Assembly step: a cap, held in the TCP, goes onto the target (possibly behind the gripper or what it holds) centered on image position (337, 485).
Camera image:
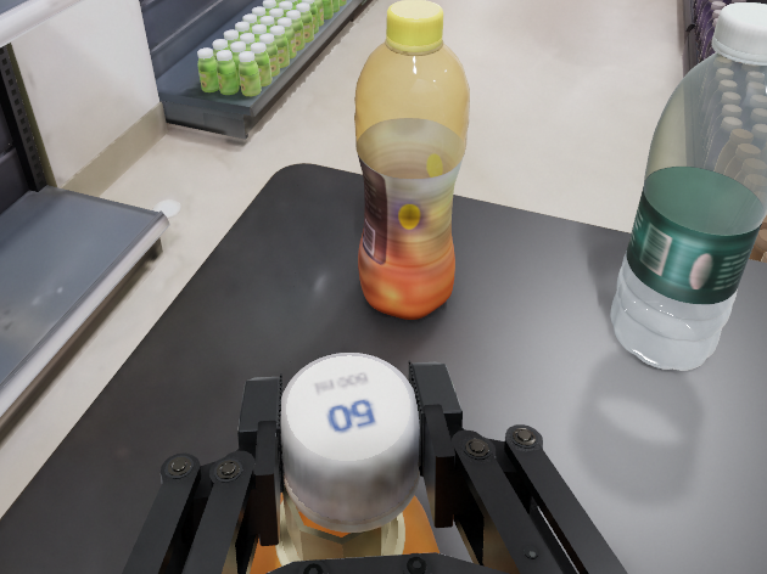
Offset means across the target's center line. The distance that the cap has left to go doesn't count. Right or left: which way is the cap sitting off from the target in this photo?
right

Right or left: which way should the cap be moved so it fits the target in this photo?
left

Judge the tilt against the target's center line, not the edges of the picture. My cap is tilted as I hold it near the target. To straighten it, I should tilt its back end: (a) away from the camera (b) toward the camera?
b

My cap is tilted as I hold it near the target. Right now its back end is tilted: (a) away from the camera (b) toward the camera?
a

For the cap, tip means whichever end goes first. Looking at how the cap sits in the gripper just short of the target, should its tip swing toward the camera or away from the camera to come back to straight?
Its tip should swing 4.0° away from the camera.
